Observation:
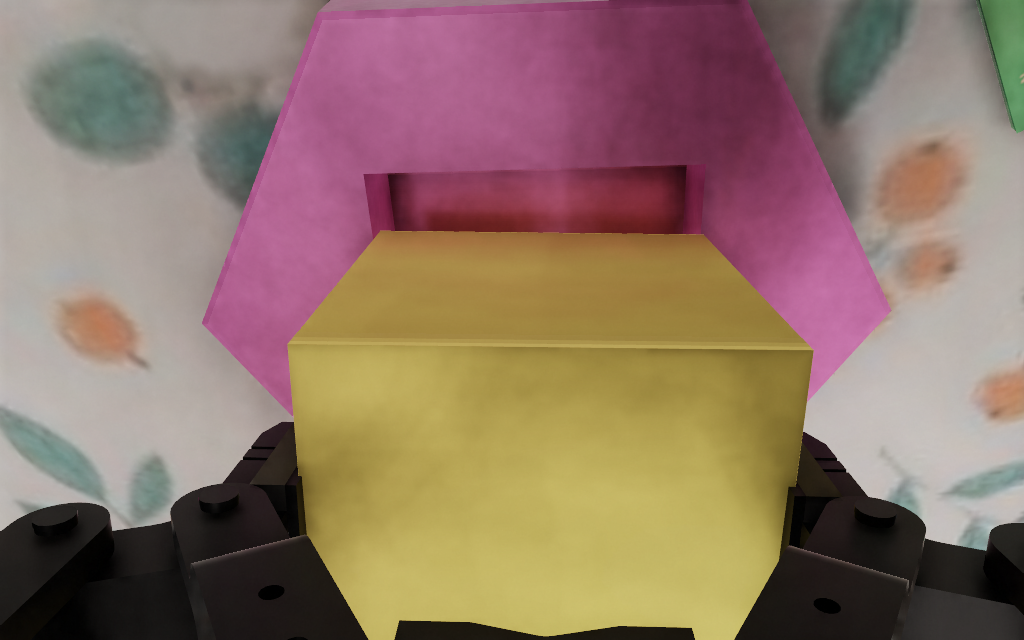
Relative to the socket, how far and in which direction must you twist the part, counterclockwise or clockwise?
Twist it 2° counterclockwise.

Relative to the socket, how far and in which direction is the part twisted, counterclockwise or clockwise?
It's twisted 2° clockwise.

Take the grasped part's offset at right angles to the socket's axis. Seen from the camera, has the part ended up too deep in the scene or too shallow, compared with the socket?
Too deep

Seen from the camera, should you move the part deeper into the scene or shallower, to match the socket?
Shallower

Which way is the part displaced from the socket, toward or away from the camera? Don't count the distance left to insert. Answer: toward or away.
away

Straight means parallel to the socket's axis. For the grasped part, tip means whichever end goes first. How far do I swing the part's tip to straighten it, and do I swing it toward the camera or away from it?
14°, toward the camera

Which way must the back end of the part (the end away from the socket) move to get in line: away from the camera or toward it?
Away from the camera

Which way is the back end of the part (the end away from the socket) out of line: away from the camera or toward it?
Toward it
